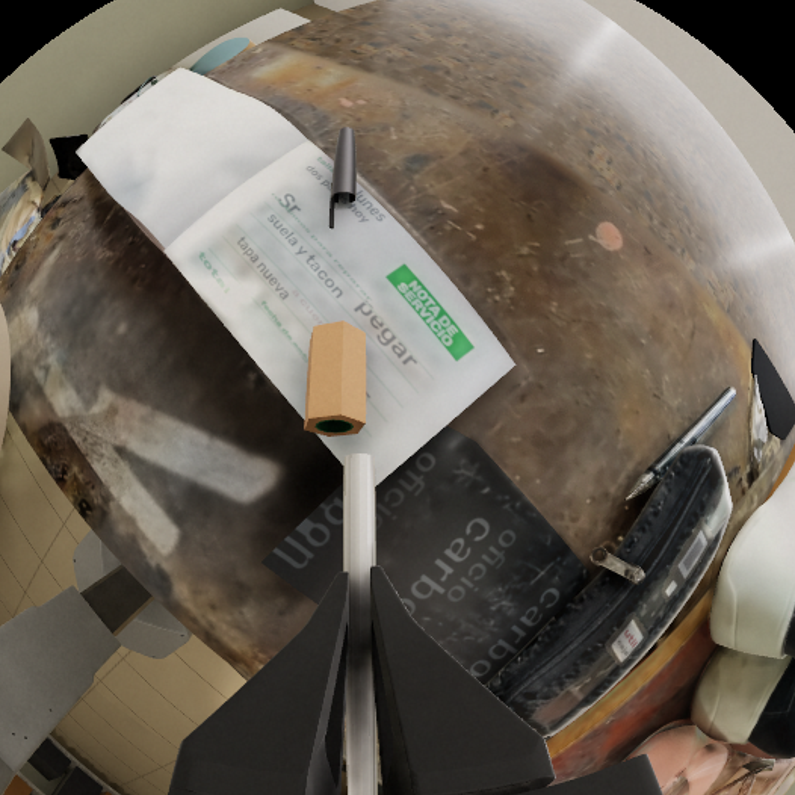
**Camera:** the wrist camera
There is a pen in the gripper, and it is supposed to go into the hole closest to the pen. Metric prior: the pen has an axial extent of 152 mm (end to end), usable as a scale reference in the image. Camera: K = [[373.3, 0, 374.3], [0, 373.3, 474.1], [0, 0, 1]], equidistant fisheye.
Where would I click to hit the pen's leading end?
(359, 457)
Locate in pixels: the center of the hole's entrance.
(334, 426)
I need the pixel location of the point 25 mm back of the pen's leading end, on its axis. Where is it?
(359, 534)
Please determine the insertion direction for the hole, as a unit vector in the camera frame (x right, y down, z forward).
[-0.01, -0.97, 0.23]
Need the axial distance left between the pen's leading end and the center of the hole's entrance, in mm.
10.2
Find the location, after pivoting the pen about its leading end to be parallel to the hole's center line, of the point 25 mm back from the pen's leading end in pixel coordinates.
(360, 534)
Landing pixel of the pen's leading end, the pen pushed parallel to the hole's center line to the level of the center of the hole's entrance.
(359, 428)
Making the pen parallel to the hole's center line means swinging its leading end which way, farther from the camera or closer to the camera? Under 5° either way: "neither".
neither
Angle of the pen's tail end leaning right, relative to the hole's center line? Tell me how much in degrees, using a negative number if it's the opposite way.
0
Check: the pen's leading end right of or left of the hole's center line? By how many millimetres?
8.4 mm right
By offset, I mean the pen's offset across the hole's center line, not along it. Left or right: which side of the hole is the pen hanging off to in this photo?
right
